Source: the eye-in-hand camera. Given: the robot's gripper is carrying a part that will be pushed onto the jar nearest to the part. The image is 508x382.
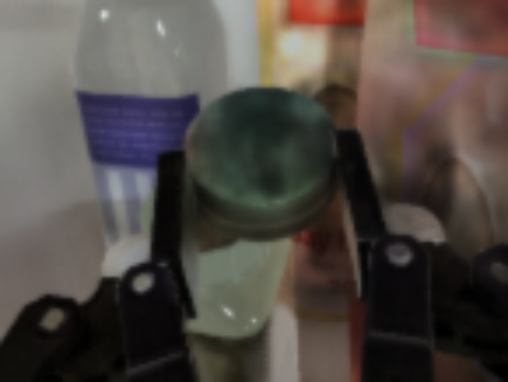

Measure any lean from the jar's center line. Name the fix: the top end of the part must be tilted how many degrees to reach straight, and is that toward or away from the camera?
12.1 degrees away from the camera

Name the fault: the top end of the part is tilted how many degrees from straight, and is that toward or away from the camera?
12.1 degrees toward the camera

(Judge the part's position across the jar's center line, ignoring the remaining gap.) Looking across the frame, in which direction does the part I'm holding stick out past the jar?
To the right.

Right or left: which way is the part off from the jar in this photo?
It's off to the right.

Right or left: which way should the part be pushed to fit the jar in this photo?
It should be pushed to the left.
